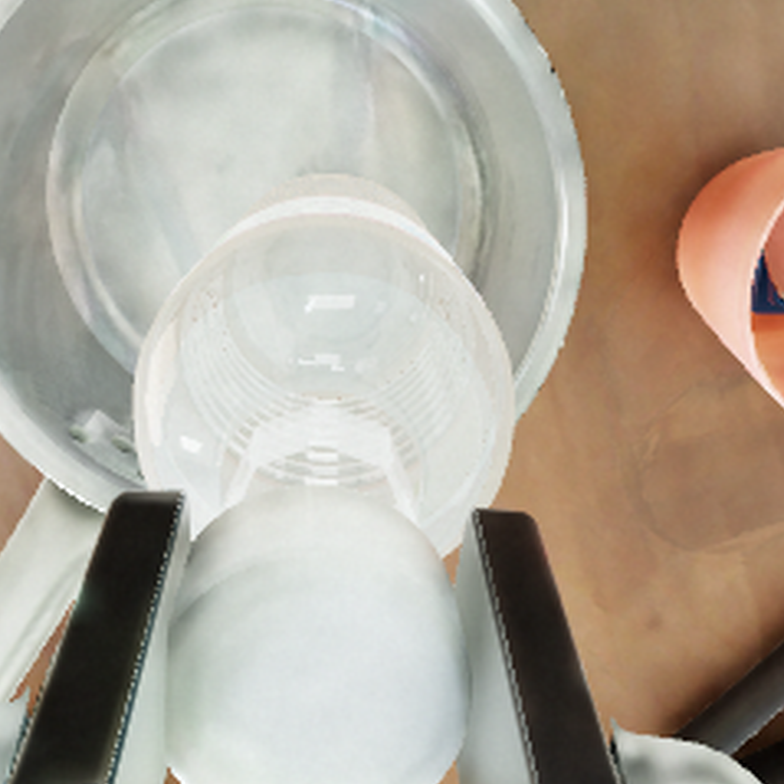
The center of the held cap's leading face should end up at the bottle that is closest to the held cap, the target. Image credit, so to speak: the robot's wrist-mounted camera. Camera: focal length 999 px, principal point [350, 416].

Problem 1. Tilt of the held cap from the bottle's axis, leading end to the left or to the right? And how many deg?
left, 1.1°

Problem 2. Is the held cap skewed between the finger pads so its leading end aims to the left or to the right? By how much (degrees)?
right, 0.1°

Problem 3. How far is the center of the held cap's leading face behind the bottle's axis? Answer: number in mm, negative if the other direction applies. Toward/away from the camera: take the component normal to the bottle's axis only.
1.6

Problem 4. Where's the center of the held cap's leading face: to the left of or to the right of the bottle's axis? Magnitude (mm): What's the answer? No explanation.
left, 0.3 mm

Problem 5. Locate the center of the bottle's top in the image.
[319, 527]

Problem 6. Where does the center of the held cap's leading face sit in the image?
[311, 617]

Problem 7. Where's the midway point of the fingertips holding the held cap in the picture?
[315, 570]

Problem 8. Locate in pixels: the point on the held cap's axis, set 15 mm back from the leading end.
[310, 695]

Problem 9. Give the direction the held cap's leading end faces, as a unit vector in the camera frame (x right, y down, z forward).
[-0.03, -0.27, 0.96]

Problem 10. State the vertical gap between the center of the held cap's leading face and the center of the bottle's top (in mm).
19.9 mm

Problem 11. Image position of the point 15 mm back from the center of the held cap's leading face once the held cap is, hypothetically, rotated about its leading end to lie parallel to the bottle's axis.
[307, 698]

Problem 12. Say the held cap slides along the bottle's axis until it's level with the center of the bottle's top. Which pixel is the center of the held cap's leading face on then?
[316, 539]
